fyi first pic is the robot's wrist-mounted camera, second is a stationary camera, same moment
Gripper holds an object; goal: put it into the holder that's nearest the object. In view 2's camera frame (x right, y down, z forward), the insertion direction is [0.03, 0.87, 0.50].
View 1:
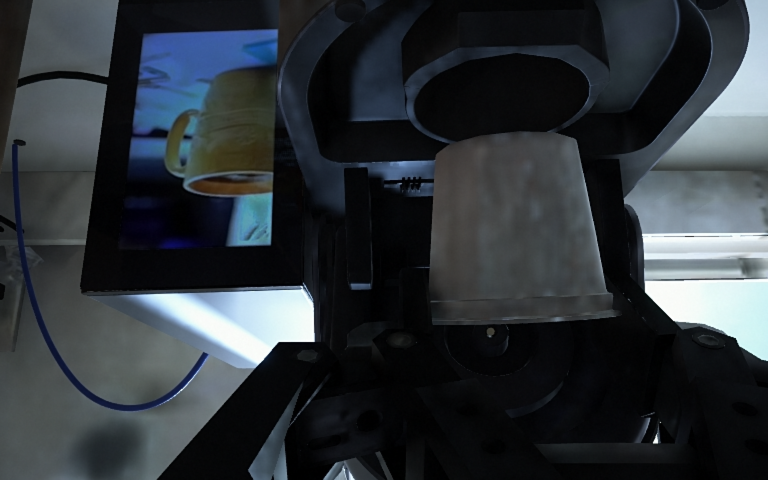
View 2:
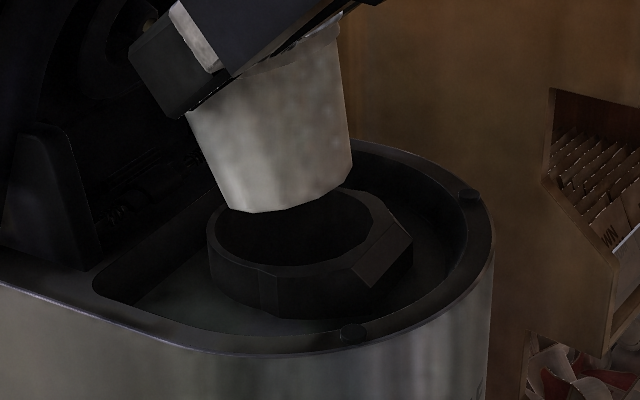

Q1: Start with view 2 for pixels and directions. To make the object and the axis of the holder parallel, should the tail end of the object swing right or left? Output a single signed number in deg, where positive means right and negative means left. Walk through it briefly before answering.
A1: Leading end at (288, 184)
30 mm back along its center line: (259, 84)
If it were straight, that would be at (282, 85)
The difference has a component of 23.0 px left
At about 3.73 px/mm, that's 23.0 / 3.73 = 6.2 mm
Its tail end leans asin(6.2 / 30) = 12° that way, so its leading end points right
Answer: 12
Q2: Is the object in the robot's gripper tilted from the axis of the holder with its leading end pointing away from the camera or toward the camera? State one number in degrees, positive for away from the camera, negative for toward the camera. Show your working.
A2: If it were straight, the object would be seen about 61° from end-on
It's seen about 68° from end-on
Its tail end leans 68 - 61 = 7° away from the camera, so its leading end points toward the camera
Answer: -7
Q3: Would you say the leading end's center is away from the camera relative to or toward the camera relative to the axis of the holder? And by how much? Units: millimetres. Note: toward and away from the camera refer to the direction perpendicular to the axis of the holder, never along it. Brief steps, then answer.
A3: View 2: leading end at (288, 184), holder at (293, 224)
View 1: leading end at (505, 148), holder at (499, 103)
Let g be the gap along the axis, d the offset away from view 2's camera, and s the offset to the right in view 2
s ≈ -0.9 mm
In view 2 it looks 11.4 mm out along the axis: 0.85 g + 0.52 d = 11.4
In view 1 it looks 0.2 mm across the axis (right is positive): -0.94 d - 0.34 s = 0.2
Solving: g = 13.3 mm, d = 0.1 mm
Answer: 0.1 mm away
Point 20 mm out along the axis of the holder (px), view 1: (506, 170)
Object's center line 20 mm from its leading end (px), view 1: (510, 224)
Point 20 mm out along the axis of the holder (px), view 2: (290, 162)
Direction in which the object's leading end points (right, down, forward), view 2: [0.24, 0.89, 0.39]
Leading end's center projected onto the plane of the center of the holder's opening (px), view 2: (290, 224)
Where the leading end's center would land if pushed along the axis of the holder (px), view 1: (500, 104)
